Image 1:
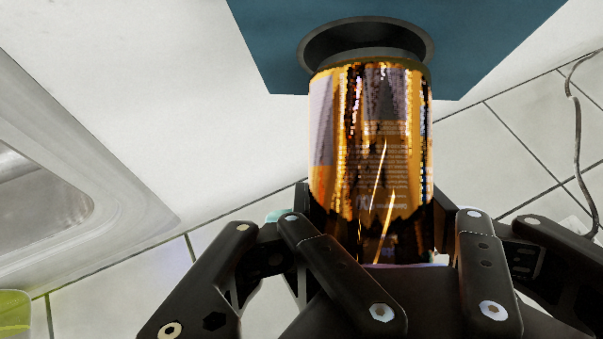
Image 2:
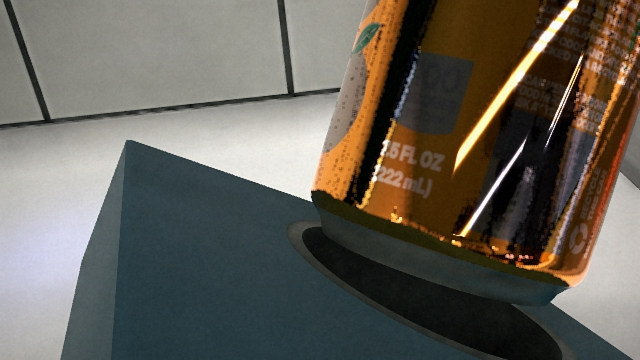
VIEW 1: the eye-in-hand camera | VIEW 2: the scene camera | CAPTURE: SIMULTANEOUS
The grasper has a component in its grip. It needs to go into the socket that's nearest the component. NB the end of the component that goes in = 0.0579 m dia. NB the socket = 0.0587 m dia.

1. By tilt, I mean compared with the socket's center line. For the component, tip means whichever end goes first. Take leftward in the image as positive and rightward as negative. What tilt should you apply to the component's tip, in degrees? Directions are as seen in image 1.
-3°
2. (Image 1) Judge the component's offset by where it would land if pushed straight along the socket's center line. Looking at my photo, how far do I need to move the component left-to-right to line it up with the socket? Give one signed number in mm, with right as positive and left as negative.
-2.4 mm
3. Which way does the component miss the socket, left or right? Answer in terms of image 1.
right
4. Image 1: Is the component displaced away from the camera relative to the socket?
No
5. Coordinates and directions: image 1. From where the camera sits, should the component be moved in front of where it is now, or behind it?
behind
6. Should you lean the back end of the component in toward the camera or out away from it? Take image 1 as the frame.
toward
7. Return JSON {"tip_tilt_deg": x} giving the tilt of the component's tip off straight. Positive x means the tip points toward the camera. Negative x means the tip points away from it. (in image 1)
{"tip_tilt_deg": 8}
